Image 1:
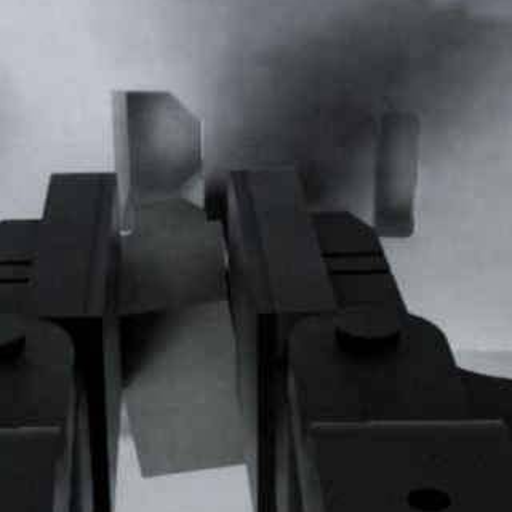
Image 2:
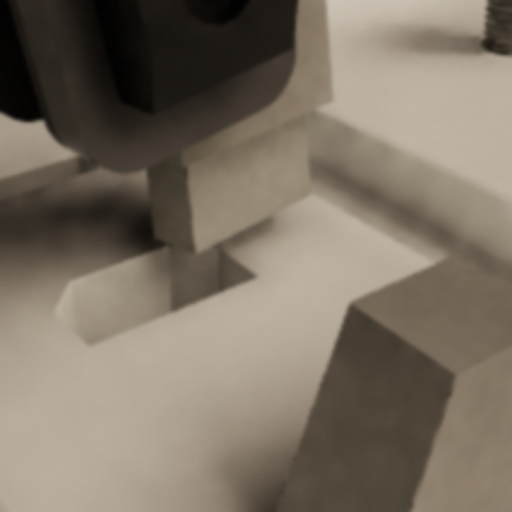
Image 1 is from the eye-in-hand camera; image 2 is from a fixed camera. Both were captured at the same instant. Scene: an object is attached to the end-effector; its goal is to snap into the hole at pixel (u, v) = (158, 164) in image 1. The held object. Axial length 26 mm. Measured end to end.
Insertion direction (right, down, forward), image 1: [0.13, -0.53, 0.84]
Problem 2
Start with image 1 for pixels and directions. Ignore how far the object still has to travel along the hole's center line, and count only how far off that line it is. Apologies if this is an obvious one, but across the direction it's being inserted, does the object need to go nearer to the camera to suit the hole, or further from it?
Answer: nearer
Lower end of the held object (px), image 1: [178, 260]
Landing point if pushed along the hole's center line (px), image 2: [228, 239]
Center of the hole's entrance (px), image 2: [148, 284]
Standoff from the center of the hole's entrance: 3.1 mm
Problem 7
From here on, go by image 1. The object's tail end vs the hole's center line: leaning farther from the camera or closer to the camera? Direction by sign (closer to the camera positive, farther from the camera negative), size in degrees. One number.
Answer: 3
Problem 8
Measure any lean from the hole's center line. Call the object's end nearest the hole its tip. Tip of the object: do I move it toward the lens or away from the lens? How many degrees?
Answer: Toward the lens, 3°
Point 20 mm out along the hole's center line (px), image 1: [139, 259]
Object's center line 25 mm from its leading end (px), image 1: [183, 387]
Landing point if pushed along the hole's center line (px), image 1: [180, 246]
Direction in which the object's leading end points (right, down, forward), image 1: [0.02, -0.51, 0.86]
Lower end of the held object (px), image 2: [228, 213]
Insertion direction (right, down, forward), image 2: [0.02, 0.94, 0.34]
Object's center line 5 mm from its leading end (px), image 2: [223, 167]
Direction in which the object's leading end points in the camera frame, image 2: [0.10, 0.96, 0.26]
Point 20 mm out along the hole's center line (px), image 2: [140, 92]
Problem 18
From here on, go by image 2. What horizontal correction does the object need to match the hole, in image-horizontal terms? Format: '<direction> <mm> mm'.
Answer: left 8.0 mm
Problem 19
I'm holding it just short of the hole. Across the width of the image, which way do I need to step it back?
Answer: To the left.
